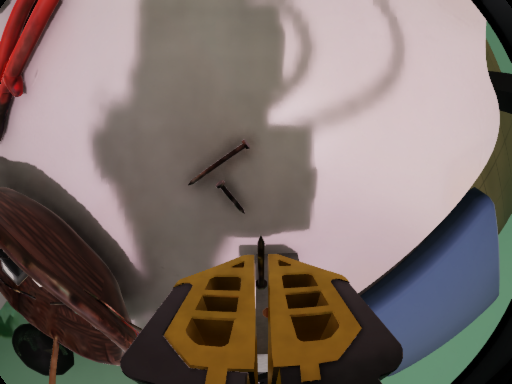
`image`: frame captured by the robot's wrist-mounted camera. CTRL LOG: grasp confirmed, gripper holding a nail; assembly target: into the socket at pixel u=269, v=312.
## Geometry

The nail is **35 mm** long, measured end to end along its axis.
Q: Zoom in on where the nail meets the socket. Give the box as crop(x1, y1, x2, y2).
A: crop(220, 230, 330, 340)
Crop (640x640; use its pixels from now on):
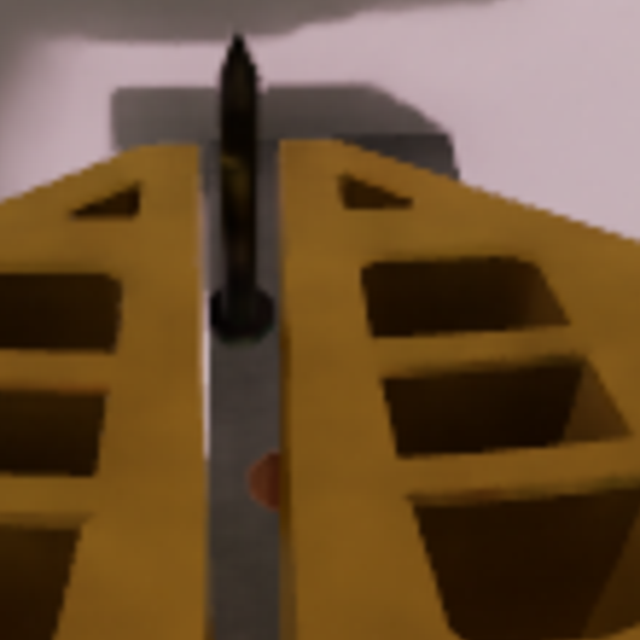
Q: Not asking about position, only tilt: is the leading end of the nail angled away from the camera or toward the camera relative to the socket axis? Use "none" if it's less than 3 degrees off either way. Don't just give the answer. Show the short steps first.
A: If it were straight, the nail would be seen about 40° from end-on
It's seen about 33° from end-on
Its tail end leans 40 - 33 = 7° toward the camera, so its leading end points away from the camera
Answer: away
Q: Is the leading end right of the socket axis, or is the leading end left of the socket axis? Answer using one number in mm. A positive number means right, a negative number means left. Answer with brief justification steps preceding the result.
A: Leading end at (239, 319), socket at (285, 480)
Gap along the axis ≈ 20.9 mm
Pushed straight in, it lands at (241, 451)
Its miss has a component of 44.5 px left
Scale that way ≈ 10.52 px/mm
Offset = 44.5 / 10.52 = 4.2 mm
Answer: -4.2
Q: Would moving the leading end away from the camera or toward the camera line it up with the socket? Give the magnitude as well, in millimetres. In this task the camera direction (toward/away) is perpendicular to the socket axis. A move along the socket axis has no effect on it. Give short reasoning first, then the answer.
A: Leading end at (239, 319), socket at (285, 480)
Gap along the axis ≈ 20.9 mm
Pushed straight in, it lands at (241, 451)
Its miss has a component of 28.7 px away from the camera
Scale that way ≈ 8.39 px/mm
Offset = 28.7 / 8.39 = 3.4 mm
Answer: toward, 3.4 mm
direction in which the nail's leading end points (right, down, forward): [0.02, 0.84, 0.54]
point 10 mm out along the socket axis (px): (287, 422)
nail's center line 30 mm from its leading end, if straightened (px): (236, 46)
